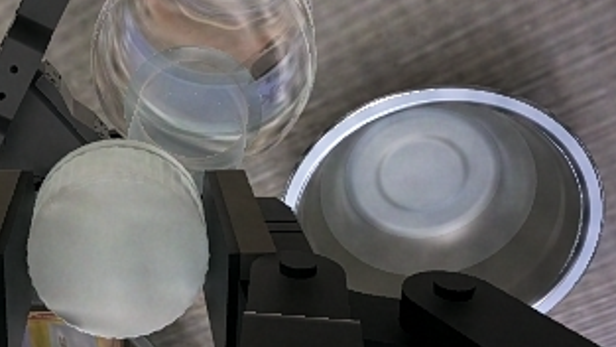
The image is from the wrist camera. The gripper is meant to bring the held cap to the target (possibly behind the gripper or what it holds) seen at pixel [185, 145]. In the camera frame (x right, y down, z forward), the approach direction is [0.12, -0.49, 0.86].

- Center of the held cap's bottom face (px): (118, 220)
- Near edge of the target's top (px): (198, 92)
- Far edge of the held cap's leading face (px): (103, 296)
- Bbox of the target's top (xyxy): [127, 91, 245, 195]
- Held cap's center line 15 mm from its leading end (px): (116, 257)
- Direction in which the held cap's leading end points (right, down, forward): [-0.01, -0.33, 0.94]
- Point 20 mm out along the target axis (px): (176, 195)
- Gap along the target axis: 34 mm
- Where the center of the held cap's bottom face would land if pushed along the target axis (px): (143, 132)
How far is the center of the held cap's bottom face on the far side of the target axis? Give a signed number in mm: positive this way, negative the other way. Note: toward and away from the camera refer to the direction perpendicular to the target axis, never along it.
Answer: -1
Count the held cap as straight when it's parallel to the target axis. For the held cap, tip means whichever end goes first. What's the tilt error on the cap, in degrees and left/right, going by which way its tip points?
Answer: 5.4° left
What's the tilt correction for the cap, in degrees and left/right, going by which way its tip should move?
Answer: 5.4° right
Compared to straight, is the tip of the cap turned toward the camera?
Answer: No
